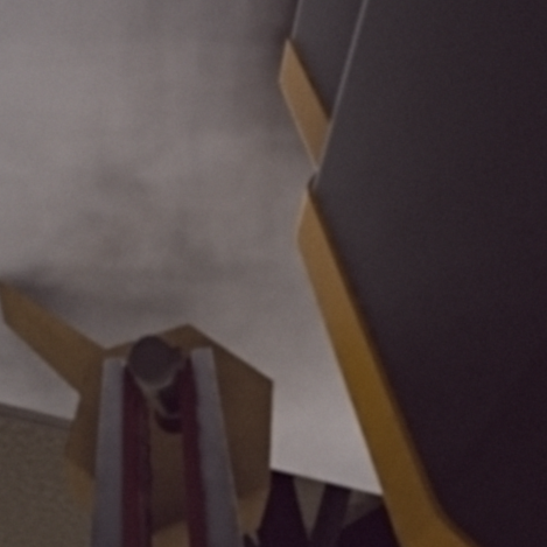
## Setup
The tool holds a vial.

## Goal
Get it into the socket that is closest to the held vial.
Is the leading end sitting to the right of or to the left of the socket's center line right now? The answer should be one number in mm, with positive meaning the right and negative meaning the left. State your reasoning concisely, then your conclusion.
Leading end at x=172, y=398, socket at x=174, y=414
Gap along the axis ≈ 7.9 mm
Pushed straight in, it lands at x=171, y=416
Its miss has a component of 2.6 px to the left
Scale that way ≈ 4.16 px/mm
Offset = 2.6 / 4.16 = 0.6 mm
Final answer: -0.6

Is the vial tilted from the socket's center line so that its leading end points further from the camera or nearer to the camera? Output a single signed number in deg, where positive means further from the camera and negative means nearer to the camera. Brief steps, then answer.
Leading end at x=172, y=398
30 mm back along its center line: x=159, y=375
If it were straight, that would be at x=177, y=319
The difference has a component of 49.7 px nearer to the camera
At about 4.33 px/mm, that's 49.7 / 4.33 = 11.5 mm
Its rear end leans asin(11.5 / 30) = 23° that way, so its leading end points further from the camera
Final answer: 23

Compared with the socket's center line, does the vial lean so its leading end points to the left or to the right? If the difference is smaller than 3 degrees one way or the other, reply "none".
right

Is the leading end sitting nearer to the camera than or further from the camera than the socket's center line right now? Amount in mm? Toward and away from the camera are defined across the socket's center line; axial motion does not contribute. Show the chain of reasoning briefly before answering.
Leading end at x=172, y=398, socket at x=174, y=414
Gap along the axis ≈ 7.9 mm
Pushed straight in, it lands at x=171, y=416
Its miss has a component of 2.0 px nearer to the camera
Scale that way ≈ 3.89 px/mm
Offset = 2.0 / 3.89 = 0.5 mm
Final answer: 0.5 mm nearer

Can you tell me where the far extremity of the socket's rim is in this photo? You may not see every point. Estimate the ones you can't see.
x=175, y=395

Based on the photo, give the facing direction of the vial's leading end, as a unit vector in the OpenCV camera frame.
[0.08, 0.46, 0.88]

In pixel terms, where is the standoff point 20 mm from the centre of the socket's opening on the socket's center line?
x=177, y=367

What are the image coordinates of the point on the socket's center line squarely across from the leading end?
x=175, y=396
